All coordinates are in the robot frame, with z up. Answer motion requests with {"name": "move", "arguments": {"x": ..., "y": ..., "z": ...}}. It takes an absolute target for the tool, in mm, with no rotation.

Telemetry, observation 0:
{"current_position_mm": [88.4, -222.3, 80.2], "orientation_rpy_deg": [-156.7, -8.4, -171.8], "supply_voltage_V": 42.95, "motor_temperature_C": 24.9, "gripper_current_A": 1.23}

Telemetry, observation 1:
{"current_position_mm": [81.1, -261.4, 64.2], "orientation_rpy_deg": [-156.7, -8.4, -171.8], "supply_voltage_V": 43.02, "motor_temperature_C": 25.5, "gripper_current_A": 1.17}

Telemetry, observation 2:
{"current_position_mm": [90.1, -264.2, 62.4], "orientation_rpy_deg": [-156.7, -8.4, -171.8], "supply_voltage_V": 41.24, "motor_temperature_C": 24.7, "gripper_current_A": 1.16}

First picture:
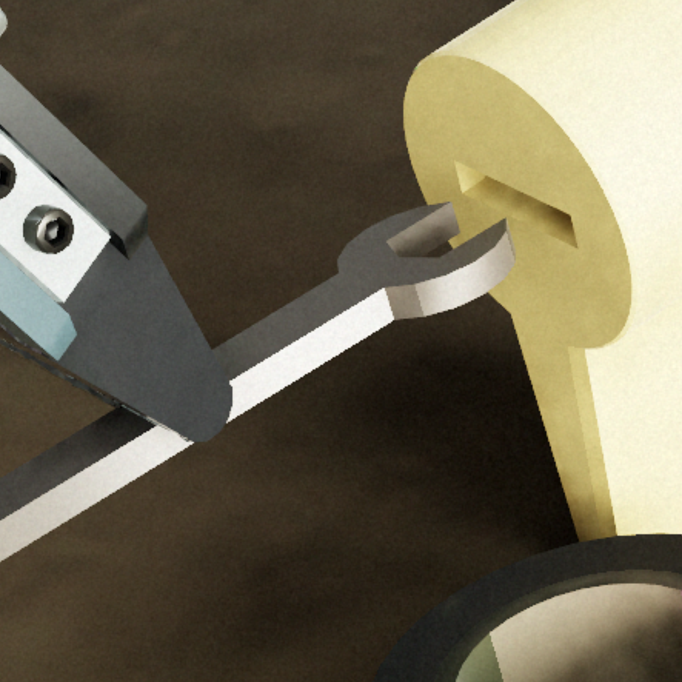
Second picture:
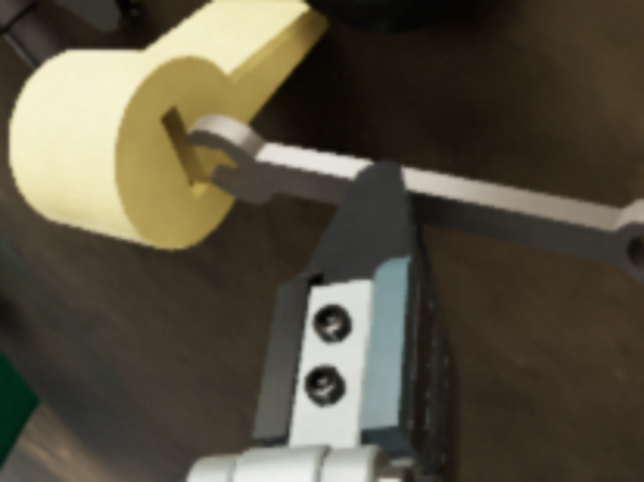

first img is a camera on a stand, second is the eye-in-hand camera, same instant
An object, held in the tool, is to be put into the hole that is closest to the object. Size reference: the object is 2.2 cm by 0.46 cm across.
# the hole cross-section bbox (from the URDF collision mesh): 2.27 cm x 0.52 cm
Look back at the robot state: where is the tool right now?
[90.1, -264.2, 62.4]
